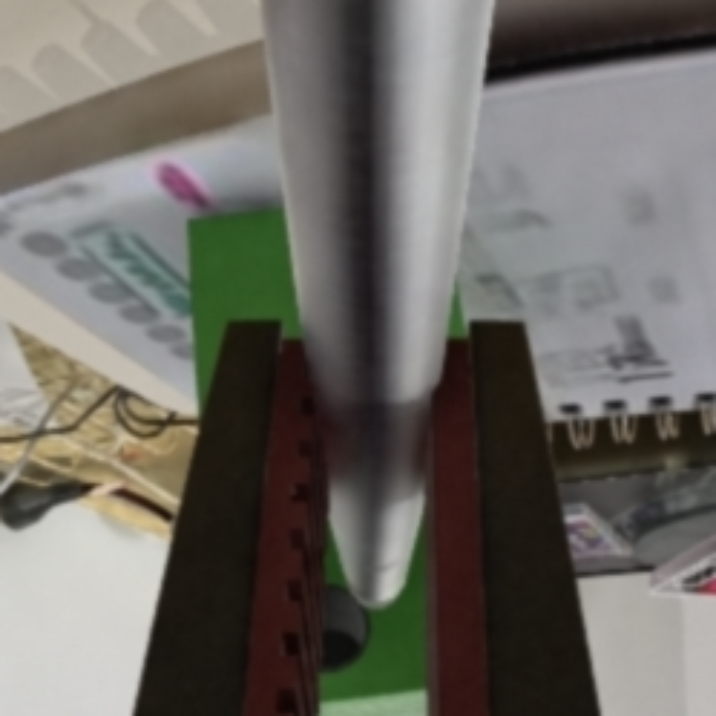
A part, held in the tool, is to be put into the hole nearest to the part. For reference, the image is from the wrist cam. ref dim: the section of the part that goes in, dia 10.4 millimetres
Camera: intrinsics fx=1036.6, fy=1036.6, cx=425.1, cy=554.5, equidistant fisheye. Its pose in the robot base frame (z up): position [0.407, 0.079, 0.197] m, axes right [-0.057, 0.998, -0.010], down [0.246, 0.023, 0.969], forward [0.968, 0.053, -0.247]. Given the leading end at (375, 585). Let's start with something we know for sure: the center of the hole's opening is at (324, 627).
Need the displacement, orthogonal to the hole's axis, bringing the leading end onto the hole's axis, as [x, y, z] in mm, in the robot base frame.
[0.0, -7.9, 3.9]
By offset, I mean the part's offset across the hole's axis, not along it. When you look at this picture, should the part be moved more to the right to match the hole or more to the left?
left
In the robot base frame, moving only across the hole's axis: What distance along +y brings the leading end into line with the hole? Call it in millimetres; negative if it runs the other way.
-7.9
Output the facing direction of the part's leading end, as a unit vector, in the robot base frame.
[1.00, 0.01, 0.02]
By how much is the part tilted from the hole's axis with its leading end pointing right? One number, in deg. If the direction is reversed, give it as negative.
0.7
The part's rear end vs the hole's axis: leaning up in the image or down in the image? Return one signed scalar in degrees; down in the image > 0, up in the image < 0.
-1.0
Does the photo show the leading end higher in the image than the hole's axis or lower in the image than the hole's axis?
Higher
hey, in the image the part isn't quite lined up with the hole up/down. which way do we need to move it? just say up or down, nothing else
down
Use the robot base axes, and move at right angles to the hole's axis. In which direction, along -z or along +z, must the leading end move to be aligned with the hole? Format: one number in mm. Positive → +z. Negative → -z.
3.9
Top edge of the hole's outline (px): (325, 587)
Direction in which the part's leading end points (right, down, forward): [-0.04, 0.26, 0.96]
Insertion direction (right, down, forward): [-0.06, 0.25, 0.97]
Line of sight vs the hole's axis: 10.5°
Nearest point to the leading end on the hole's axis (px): (320, 610)
